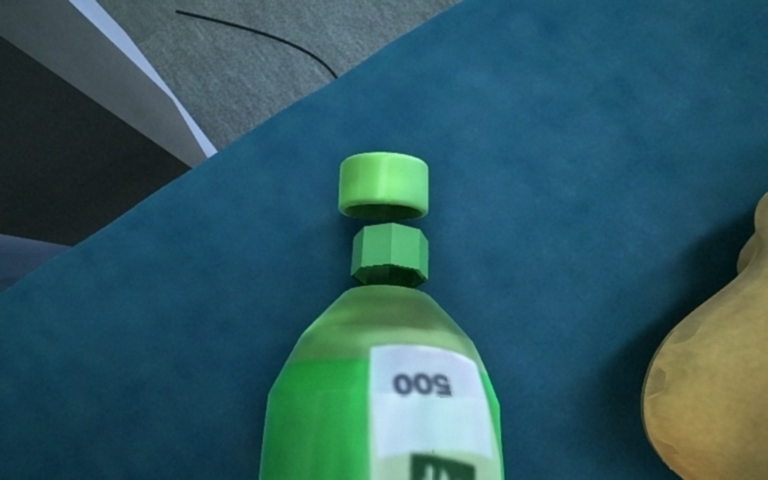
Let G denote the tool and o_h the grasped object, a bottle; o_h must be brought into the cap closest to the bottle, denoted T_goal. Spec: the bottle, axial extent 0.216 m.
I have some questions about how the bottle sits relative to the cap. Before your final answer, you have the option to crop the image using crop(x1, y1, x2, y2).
crop(150, 110, 520, 480)
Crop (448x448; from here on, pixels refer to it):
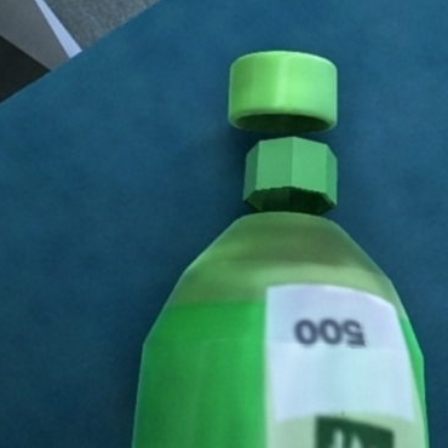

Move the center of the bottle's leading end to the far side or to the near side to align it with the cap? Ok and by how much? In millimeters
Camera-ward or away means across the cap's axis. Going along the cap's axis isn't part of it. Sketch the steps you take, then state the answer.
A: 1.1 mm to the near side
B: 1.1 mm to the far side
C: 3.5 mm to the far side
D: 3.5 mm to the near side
Leading end at (291, 156), cap at (282, 123)
Gap along the axis ≈ 8.8 mm
Pushed straight in, it lands at (292, 126)
Its miss has a component of 2.5 px to the far side
Scale that way ≈ 0.72 px/mm
Offset = 2.5 / 0.72 = 3.5 mm
So: D

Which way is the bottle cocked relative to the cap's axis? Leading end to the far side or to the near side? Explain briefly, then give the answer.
If it were straight, the bottle would be seen about 82° from end-on
It's seen about 65° from end-on
Its rear end leans 82 - 65 = 17° to the near side, so its leading end points to the far side
So: far side

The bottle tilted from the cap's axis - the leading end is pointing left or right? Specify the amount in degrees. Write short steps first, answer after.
Leading end at (291, 156)
50 mm back along its center line: (283, 340)
If it were straight, that would be at (285, 337)
The difference has a component of 2.8 px left
At about 3.85 px/mm, that's 2.8 / 3.85 = 0.7 mm
Its rear end leans asin(0.7 / 50) = 1° that way, so its leading end points right
So: 1° right
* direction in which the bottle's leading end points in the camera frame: [0.05, -0.91, 0.42]
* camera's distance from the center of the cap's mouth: 15.1 cm
